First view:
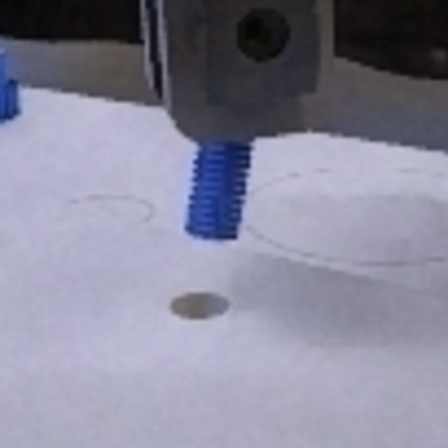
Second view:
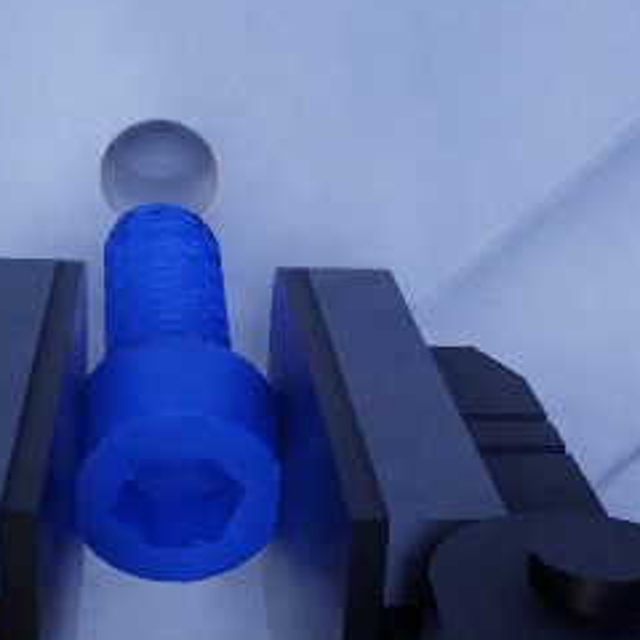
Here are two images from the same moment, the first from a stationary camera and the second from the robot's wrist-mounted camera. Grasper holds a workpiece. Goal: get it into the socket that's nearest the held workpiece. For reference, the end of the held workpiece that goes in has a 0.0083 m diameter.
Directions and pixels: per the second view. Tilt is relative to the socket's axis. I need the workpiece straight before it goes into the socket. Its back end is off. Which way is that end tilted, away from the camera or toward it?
Away from the camera.
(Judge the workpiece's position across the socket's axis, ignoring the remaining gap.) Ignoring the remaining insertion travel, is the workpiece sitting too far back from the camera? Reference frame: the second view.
Yes.
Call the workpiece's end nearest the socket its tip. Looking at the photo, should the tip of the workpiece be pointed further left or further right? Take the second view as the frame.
It should be pointed further right.
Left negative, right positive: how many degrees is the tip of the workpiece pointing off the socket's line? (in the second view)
-3°
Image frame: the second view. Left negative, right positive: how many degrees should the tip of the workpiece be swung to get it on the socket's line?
3°
